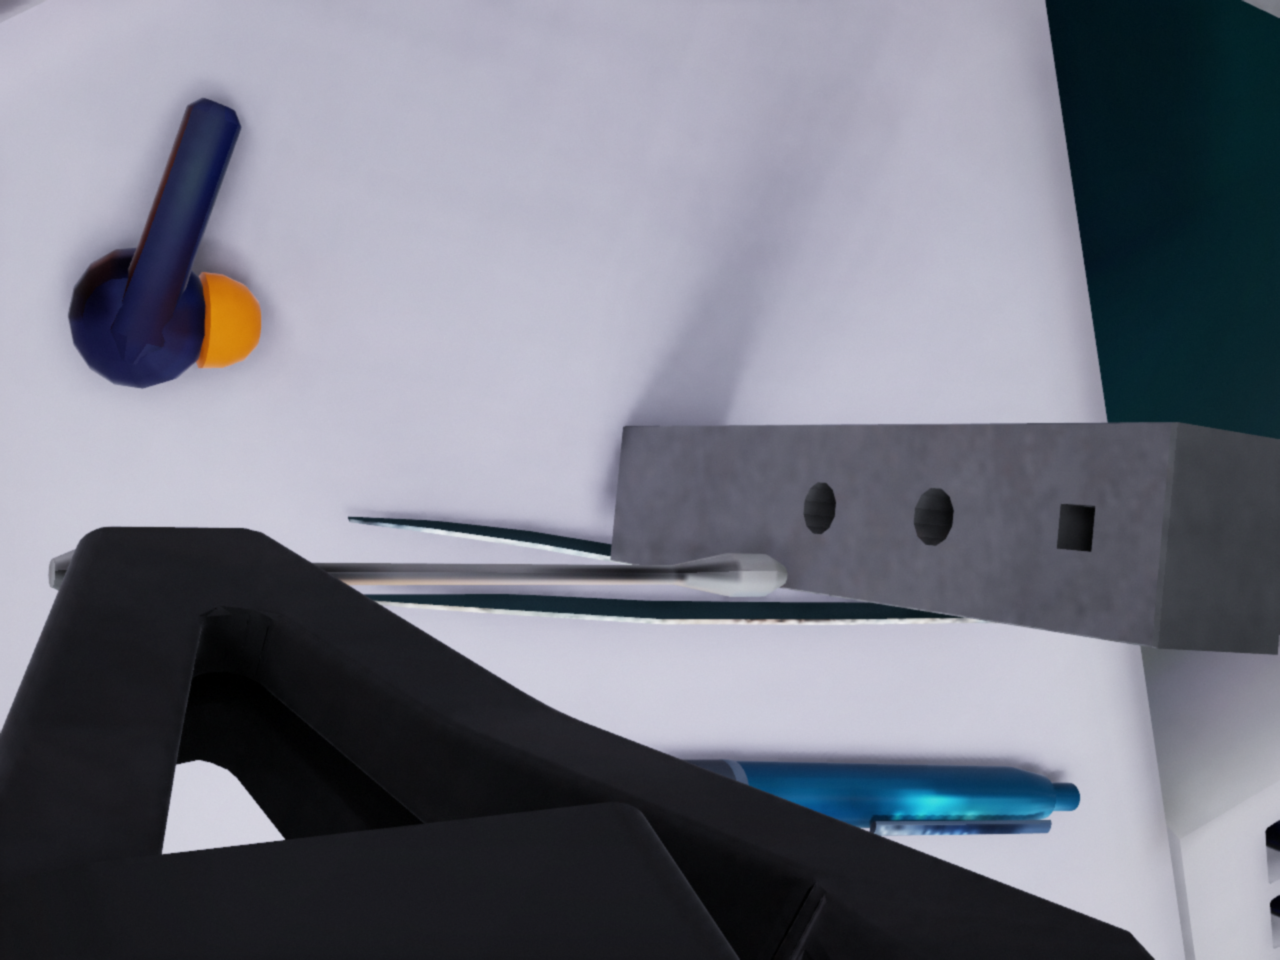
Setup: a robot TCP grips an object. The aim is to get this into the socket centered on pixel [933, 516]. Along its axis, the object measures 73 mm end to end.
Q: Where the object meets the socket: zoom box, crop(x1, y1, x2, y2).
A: crop(430, 280, 1020, 870)
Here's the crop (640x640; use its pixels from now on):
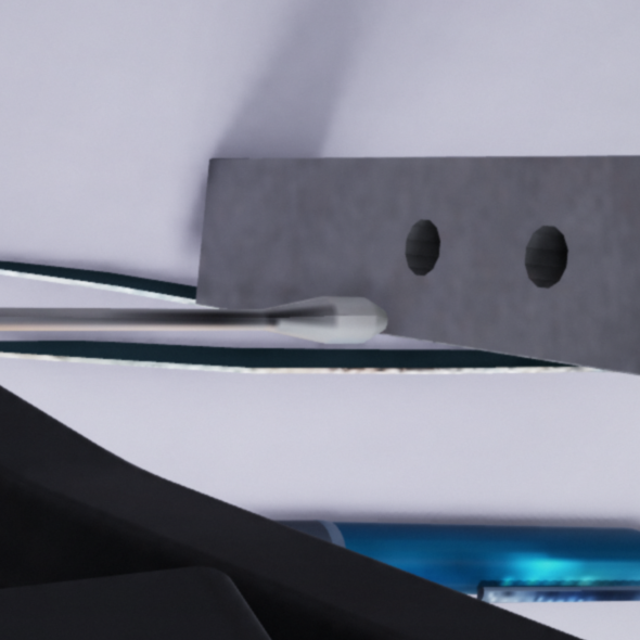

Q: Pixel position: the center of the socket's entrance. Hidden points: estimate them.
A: x=546, y=256

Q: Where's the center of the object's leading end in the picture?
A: x=380, y=320

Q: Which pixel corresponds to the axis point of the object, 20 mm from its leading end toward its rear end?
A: x=209, y=319

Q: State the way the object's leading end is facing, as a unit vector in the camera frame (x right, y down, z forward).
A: [0.82, 0.04, 0.57]

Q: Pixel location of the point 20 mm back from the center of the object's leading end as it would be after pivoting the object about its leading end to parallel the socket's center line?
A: x=201, y=306

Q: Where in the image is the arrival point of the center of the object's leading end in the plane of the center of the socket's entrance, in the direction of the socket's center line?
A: x=501, y=329

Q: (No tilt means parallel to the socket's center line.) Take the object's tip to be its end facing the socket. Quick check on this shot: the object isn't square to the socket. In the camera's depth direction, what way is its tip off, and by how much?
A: Away from the camera, 4°

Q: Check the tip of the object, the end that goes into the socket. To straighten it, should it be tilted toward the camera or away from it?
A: Toward the camera

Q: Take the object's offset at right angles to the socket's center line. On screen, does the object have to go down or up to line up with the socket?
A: Up

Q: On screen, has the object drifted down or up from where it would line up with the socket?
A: Down

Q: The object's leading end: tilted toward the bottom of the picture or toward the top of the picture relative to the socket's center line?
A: up

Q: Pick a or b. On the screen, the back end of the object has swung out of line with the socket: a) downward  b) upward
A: a

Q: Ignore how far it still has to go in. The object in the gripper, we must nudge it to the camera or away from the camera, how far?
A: To the camera, 5.8 mm.

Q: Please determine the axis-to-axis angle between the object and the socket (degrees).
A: 5
